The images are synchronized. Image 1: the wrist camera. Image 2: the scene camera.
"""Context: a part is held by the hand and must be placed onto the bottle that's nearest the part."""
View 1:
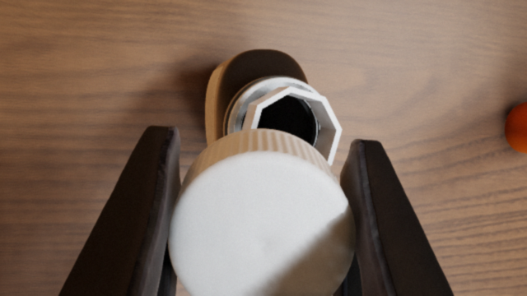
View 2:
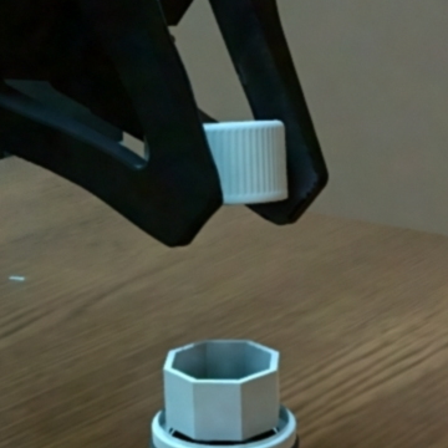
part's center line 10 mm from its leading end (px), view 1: (261, 229)
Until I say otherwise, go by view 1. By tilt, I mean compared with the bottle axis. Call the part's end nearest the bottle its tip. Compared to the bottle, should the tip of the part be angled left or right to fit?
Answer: Left.
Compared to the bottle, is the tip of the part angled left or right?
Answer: Right.
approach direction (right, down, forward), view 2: [0.08, 0.93, 0.36]
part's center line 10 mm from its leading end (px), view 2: (214, 152)
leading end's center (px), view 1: (260, 207)
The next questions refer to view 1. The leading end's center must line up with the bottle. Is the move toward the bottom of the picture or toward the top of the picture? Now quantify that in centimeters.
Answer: 1.03 cm up
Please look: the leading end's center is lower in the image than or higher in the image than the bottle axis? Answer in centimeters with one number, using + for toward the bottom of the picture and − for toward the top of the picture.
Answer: 1.03
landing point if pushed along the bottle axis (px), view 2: (219, 329)
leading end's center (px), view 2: (215, 201)
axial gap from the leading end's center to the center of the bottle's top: 2.87 cm
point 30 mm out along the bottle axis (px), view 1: (338, 150)
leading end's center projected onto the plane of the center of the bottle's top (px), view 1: (237, 179)
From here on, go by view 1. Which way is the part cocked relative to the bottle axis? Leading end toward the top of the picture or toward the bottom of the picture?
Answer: up
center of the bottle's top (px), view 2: (221, 360)
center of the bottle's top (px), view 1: (295, 135)
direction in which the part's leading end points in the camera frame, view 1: [-0.03, -0.23, 0.97]
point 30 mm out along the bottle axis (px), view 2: (217, 219)
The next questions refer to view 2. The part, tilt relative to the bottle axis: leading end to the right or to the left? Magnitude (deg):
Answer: 0°
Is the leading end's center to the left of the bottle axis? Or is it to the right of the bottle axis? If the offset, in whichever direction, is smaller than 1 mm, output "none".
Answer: none
